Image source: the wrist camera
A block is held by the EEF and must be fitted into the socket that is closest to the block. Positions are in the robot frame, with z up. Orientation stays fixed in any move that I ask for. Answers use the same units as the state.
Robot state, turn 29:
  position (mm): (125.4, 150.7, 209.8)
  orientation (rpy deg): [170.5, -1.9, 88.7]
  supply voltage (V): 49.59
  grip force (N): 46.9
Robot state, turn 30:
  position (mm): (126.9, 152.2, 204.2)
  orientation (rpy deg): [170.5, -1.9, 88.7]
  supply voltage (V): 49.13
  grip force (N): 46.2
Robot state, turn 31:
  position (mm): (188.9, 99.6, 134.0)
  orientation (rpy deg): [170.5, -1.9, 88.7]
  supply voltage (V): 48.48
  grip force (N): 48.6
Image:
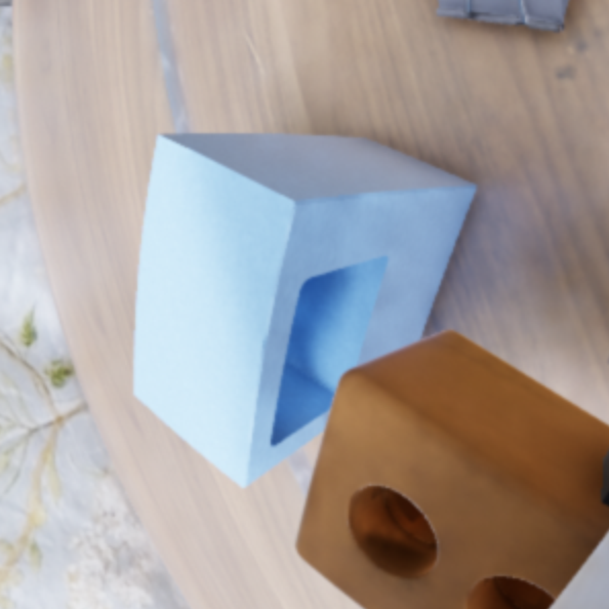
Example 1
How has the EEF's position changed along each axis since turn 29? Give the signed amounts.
(63.5, -51.1, -75.8)

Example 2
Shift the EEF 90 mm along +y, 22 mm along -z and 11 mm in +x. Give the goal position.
(199.9, 189.6, 112.0)
